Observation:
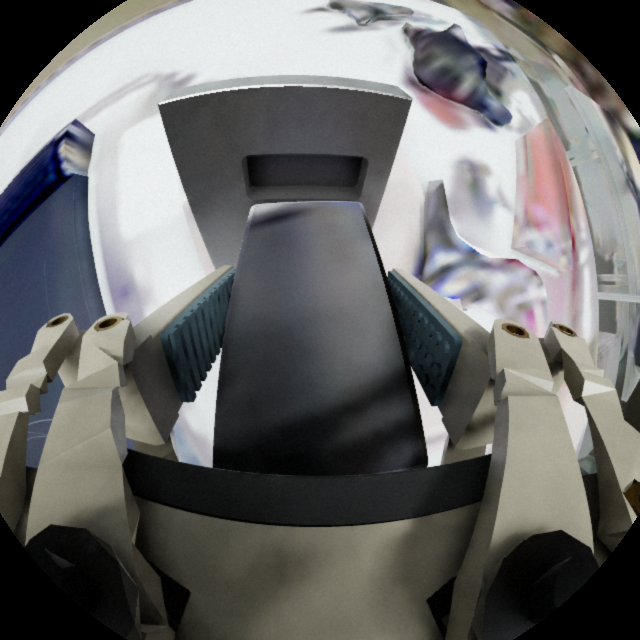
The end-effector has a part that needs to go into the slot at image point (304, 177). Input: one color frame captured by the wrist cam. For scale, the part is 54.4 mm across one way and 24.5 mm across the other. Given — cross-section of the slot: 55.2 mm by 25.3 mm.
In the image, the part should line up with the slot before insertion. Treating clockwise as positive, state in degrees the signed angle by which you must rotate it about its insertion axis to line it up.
+2°
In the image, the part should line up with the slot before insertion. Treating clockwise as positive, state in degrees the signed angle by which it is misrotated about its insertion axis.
-2°
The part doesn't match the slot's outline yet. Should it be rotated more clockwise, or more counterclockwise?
It should be rotated more clockwise.
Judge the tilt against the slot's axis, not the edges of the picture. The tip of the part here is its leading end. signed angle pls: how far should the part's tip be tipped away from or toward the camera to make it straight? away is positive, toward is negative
-8°
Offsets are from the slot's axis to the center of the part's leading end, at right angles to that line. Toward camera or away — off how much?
23 mm away from the camera.
